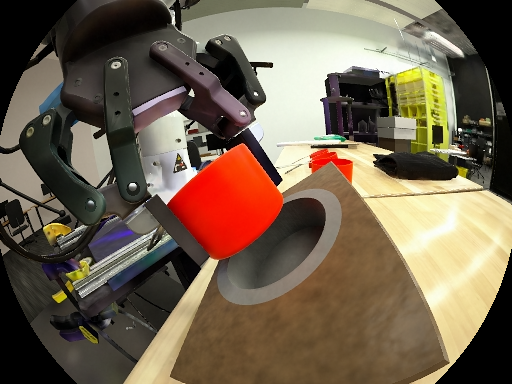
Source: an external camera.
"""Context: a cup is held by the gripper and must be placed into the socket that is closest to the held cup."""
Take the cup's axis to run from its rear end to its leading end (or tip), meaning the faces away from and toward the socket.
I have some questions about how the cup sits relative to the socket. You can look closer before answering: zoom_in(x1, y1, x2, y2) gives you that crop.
zoom_in(130, 120, 360, 350)
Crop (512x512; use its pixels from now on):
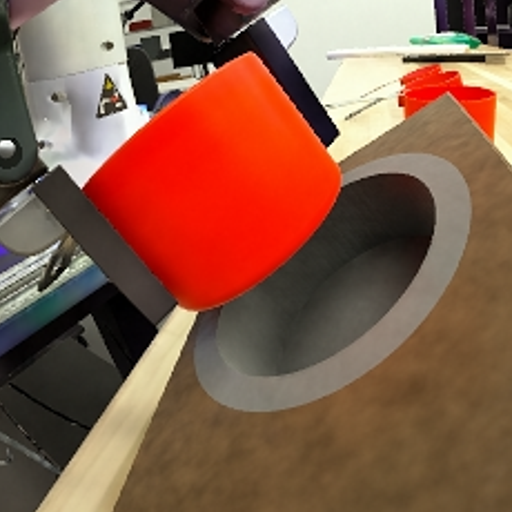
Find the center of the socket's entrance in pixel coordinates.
(315, 262)
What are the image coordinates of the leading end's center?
(261, 239)
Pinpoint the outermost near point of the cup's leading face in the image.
(284, 269)
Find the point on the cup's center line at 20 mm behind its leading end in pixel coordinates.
(207, 176)
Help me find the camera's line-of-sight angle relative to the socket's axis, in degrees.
62
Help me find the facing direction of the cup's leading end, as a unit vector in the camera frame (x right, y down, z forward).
[0.62, 0.77, 0.15]
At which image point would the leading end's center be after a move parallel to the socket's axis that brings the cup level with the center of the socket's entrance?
(273, 251)
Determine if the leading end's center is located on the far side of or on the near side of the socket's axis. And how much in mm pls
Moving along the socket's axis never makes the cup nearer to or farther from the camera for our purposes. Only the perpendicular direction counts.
18.7 mm to the far side
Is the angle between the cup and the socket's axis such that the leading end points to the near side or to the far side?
near side
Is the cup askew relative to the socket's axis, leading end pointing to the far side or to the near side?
near side
